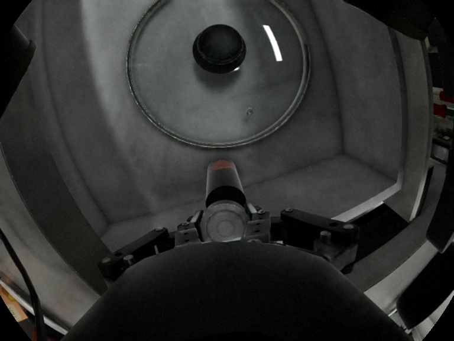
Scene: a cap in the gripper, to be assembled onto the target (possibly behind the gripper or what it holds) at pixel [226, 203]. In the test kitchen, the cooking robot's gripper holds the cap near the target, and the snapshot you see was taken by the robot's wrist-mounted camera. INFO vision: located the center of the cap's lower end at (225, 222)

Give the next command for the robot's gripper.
Swing the cap's rear end 18.6° away from the viewer, pivoting on its leading end. Shift the cap 2.7 mm to the right. Then push it straight on.
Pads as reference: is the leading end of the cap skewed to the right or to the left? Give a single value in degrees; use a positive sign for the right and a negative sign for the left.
-0.3
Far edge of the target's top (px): (227, 219)
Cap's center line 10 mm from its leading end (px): (225, 227)
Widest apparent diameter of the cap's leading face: 47 px
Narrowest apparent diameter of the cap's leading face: 44 px
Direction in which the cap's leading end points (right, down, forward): [-0.02, -0.07, 1.00]
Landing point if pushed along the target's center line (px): (223, 204)
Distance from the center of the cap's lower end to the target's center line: 2.7 mm
